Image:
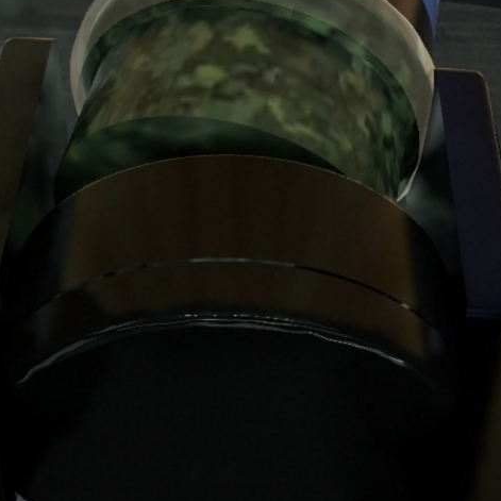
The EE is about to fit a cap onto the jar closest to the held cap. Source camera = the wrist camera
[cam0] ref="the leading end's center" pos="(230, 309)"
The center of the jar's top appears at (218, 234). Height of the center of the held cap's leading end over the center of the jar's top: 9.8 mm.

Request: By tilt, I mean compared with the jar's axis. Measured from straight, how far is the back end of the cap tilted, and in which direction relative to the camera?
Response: 8°, toward the camera
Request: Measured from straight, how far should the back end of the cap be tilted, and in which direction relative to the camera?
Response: 8°, away from the camera
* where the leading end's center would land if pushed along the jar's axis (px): (247, 241)
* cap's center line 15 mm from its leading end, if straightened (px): (201, 427)
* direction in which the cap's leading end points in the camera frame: [0.02, -0.74, 0.68]
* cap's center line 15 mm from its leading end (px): (227, 423)
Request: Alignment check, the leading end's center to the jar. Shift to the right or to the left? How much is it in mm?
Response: left, 3.6 mm
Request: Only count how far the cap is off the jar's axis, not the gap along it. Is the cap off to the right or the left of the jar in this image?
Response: The right
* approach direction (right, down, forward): [0.20, -0.79, 0.58]
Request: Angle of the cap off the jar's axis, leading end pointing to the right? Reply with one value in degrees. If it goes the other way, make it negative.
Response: -10
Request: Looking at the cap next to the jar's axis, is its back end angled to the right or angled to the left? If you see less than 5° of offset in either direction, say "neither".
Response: right
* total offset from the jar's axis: 3.6 mm
